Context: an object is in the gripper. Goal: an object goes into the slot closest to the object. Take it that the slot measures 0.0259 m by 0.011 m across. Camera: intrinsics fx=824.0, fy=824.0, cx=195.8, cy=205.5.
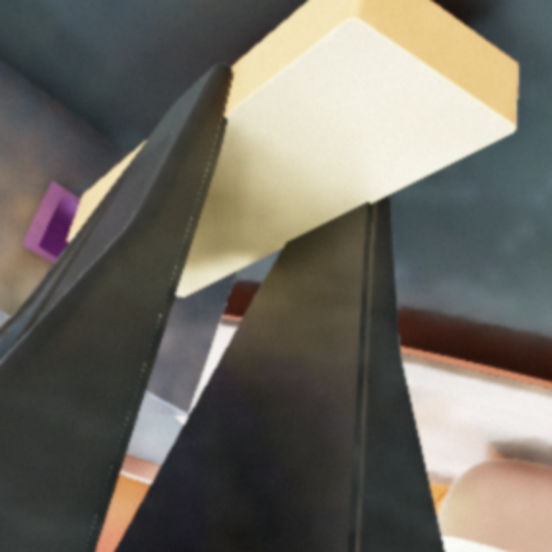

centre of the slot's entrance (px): [104, 254]
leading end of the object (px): [132, 247]
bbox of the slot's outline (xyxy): [38, 194, 164, 312]
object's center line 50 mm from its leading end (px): [302, 135]
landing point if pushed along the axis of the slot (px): [105, 252]
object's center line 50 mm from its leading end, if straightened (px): [344, 207]

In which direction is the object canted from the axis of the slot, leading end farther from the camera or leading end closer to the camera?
farther

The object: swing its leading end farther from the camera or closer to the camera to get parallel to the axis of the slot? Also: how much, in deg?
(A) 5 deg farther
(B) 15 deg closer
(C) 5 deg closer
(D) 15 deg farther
C

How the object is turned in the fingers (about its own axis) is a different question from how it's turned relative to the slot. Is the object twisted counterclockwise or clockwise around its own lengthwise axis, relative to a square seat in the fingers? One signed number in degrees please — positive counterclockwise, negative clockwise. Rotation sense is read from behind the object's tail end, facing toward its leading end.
0

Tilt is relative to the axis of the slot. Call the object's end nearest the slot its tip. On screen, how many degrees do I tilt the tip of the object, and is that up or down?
12°, up

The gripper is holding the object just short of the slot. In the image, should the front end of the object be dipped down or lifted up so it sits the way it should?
up

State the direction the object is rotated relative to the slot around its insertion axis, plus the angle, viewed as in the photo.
counterclockwise, 2°

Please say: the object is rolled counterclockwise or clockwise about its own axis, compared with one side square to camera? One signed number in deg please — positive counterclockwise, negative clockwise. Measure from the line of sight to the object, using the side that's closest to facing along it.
35
